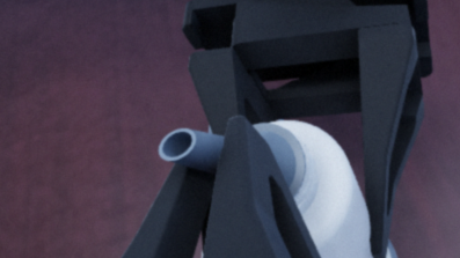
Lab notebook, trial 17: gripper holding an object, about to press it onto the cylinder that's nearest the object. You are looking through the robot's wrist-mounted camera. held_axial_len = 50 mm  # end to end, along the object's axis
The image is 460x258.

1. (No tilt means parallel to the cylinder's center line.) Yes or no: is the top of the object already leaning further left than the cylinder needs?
yes
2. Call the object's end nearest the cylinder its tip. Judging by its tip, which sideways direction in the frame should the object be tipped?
Left
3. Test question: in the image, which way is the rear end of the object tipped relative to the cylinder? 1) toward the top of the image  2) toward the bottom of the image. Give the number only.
2
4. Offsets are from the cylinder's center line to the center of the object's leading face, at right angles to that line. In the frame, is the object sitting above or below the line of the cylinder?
Below
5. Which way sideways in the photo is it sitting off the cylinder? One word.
right
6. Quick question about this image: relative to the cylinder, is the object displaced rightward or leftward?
It's displaced rightward.
